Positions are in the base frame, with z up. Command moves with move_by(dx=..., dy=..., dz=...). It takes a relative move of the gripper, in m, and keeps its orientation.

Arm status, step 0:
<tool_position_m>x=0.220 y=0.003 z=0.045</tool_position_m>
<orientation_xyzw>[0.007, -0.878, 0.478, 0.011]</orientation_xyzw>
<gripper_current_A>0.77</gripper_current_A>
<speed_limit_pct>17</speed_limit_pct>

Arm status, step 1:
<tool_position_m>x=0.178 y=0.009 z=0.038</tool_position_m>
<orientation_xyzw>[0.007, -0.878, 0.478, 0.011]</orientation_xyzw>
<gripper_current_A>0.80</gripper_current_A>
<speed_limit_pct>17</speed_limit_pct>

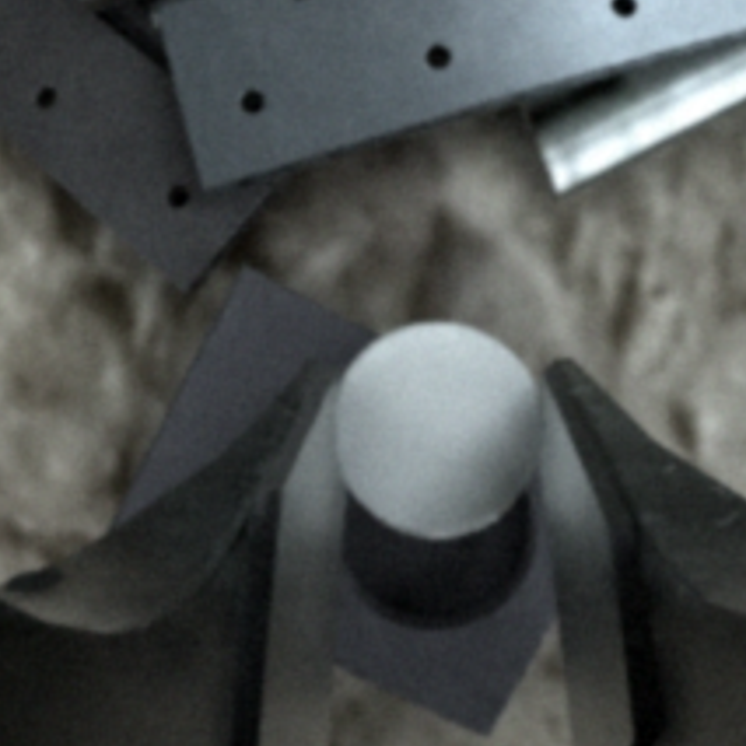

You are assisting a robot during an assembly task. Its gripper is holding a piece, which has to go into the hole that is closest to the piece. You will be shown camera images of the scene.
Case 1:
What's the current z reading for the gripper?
0.038
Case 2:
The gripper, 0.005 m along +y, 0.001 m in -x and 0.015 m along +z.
move_by(dx=-0.001, dy=0.005, dz=0.015)
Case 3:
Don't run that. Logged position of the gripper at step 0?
x=0.220 y=0.003 z=0.045
